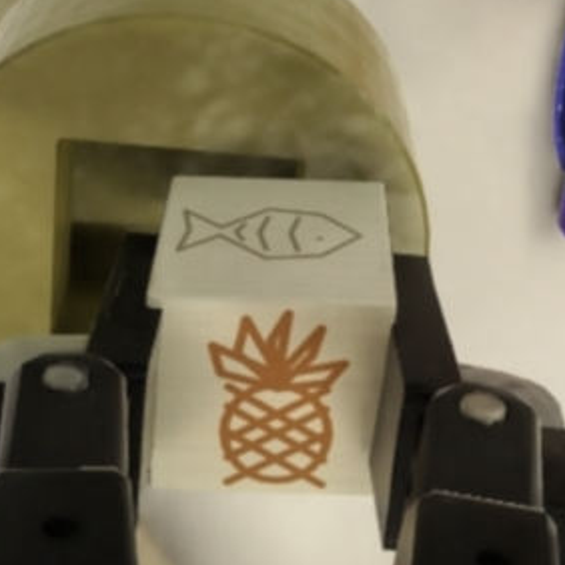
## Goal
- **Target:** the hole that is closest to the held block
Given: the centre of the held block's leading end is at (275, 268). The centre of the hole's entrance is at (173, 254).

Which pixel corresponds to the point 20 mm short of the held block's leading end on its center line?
(271, 349)
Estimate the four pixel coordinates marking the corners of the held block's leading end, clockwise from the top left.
(170, 173), (385, 180), (373, 355), (172, 350)
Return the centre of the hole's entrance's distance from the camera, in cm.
18.6 cm
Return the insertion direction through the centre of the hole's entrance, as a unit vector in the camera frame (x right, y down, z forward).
[-0.04, -0.43, 0.90]
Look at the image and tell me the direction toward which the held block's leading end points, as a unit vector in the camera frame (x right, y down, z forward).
[-0.02, -0.43, 0.90]
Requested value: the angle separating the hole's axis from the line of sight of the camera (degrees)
32
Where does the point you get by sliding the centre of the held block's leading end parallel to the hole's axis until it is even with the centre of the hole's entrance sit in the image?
(276, 256)
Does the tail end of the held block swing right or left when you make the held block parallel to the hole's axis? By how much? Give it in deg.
1° right
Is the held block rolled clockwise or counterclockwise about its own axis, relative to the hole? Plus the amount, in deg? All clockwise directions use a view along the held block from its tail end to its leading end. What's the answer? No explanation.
4° counterclockwise
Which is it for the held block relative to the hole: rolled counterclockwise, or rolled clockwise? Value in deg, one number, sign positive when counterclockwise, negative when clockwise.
4
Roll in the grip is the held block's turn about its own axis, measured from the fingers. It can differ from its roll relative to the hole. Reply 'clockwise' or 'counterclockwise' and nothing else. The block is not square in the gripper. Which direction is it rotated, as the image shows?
counterclockwise
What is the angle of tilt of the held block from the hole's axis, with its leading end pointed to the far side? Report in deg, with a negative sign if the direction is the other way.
0
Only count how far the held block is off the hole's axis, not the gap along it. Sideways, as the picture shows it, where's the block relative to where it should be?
Too far right
